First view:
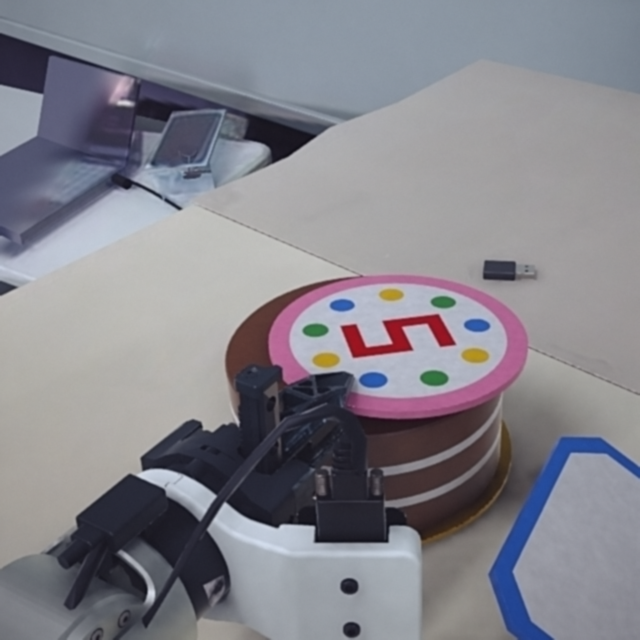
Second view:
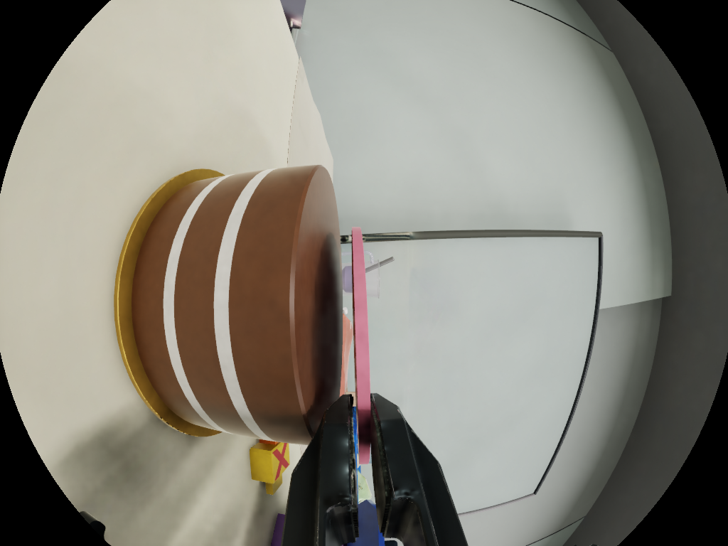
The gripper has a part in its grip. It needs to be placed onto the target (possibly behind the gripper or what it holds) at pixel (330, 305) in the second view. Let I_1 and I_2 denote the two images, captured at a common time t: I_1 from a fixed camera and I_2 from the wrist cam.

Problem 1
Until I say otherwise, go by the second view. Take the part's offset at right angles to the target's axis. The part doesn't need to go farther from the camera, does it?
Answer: No, it doesn't.

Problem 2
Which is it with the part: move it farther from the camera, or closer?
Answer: Move it closer to the camera, 6 mm.

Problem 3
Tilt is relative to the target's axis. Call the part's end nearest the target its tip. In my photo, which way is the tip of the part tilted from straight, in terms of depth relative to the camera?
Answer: Toward the camera

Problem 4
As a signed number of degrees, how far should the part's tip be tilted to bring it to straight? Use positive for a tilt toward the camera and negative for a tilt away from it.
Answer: -3°

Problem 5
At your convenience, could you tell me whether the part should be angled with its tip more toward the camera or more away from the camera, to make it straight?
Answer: Away

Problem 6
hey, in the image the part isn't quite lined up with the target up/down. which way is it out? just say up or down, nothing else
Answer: down

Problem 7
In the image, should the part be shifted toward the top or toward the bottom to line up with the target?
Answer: Toward the top
